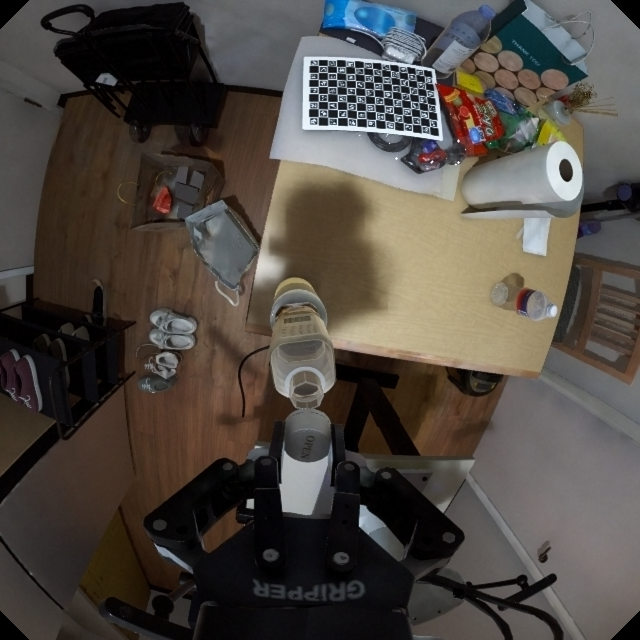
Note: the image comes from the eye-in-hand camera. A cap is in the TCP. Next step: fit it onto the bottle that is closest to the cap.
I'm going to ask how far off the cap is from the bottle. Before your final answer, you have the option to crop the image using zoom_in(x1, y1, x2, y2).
zoom_in(250, 350, 380, 480)
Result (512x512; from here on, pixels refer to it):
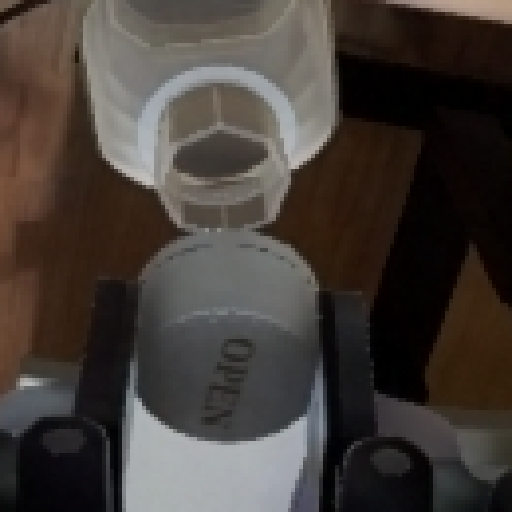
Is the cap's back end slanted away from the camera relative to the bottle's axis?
Yes
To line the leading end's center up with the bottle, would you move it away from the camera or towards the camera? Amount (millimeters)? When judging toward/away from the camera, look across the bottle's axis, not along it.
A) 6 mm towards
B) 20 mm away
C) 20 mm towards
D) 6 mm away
A
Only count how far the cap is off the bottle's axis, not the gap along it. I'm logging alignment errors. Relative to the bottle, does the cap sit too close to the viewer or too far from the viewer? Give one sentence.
It sits too far from the viewer.
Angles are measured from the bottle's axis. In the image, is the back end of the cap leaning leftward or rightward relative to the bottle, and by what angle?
Leftward, 5°
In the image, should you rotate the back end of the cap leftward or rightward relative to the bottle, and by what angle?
Rightward, 5°
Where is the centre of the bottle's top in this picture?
(222, 183)
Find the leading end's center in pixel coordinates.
(227, 300)
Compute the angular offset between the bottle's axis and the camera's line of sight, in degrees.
29°
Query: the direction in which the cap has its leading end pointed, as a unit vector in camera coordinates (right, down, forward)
[-0.02, -0.32, 0.95]
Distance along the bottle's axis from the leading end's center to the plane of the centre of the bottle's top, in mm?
30 mm
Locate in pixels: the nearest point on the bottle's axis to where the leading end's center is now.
(232, 269)
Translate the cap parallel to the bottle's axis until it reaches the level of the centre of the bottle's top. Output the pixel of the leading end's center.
(218, 213)
